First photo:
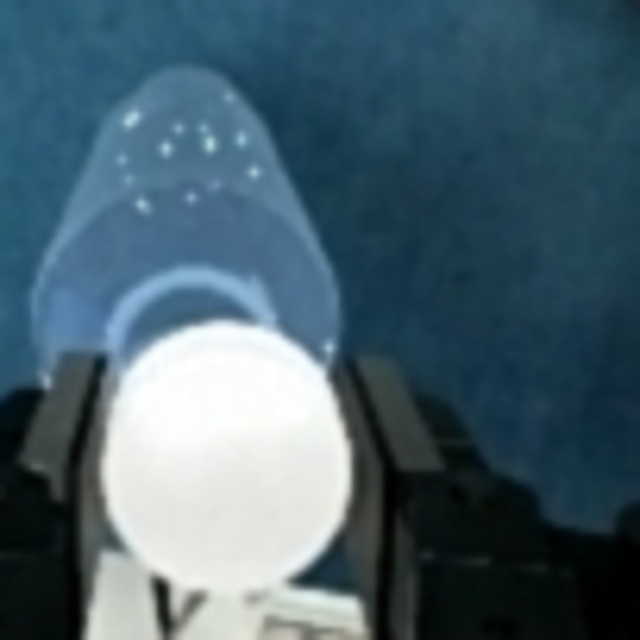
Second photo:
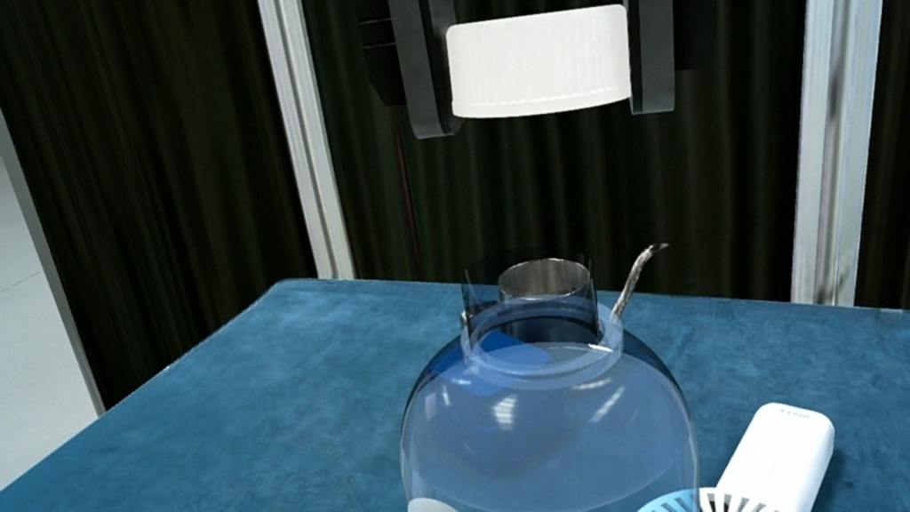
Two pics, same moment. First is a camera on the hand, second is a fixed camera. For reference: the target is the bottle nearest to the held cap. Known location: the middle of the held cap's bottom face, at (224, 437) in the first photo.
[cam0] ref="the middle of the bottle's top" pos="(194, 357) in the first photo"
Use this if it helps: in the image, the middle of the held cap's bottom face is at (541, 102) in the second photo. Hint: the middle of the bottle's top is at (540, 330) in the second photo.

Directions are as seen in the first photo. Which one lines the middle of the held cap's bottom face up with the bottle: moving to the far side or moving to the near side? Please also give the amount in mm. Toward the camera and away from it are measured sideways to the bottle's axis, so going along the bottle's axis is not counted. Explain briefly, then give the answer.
The first photo: leading end at (224, 437), bottle at (194, 357)
The second photo: leading end at (541, 102), bottle at (540, 330)
Let g be the gap along the axis, d the offset away from the first photo's camera, and s the offset to the right in the first photo
s ≈ 4.0 mm
In the first photo it looks 10.9 mm out along the axis: 0.35 g + 0.94 d - 0.03 s = 10.9
In the second photo it looks 40.1 mm out along the axis: 0.87 g - 0.49 d - 0.02 s = 40.1
Solving: g = 43.6 mm, d = -4.5 mm
Final answer: far side, 4.5 mm
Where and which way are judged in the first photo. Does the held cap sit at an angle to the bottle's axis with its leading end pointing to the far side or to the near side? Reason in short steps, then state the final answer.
If it were straight, the held cap would be seen about 24° from end-on
It's seen about 19° from end-on
Its tail end leans 24 - 19 = 5° to the near side, so its leading end points to the far side
Final answer: far side
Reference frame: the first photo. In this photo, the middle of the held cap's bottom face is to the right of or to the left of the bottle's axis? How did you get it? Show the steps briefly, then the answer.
Leading end at (224, 437), bottle at (194, 357)
Gap along the axis ≈ 43.4 mm
Pushed straight on, it lands at (215, 331)
Its miss has a component of 22.9 px right
Scale that way ≈ 5.76 px/mm
Offset = 22.9 / 5.76 = 4.0 mm
Final answer: right
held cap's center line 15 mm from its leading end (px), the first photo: (227, 477)
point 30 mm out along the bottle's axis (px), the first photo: (195, 429)
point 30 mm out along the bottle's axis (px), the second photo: (526, 184)
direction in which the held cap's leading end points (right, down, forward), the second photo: [0.12, 0.95, 0.29]
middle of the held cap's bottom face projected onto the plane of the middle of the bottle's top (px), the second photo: (560, 317)
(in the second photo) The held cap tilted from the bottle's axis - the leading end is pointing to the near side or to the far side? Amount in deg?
near side, 6°
